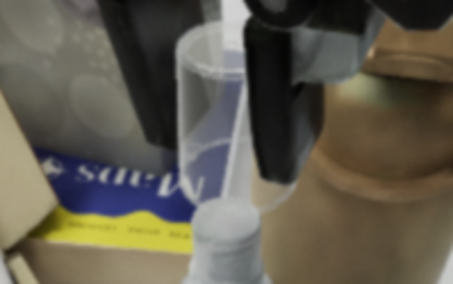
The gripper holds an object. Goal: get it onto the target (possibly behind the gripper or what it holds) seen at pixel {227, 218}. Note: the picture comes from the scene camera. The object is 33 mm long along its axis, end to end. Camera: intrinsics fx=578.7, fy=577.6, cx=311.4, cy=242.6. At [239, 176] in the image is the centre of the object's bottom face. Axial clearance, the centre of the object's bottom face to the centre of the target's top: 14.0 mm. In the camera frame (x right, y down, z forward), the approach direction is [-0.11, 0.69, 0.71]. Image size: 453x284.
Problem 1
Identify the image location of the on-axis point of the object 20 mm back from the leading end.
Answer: [234, 103]
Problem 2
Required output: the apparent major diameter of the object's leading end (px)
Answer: 118
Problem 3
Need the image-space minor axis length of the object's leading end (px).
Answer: 76
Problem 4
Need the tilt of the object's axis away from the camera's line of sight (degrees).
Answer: 50
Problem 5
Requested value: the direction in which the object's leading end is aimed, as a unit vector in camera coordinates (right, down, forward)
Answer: [-0.05, 0.68, 0.73]
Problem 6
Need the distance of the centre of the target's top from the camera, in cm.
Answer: 14.7 cm
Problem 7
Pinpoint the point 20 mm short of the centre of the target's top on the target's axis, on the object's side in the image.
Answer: [227, 155]
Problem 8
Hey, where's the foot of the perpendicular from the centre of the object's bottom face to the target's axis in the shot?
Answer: [227, 175]
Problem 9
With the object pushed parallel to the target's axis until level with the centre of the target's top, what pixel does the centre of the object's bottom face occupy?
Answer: [237, 219]
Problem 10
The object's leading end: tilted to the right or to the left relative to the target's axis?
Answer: Right
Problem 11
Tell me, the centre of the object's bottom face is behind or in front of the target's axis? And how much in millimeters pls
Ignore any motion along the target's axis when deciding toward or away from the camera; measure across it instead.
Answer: 0 mm
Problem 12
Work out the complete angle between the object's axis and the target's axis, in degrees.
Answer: 4
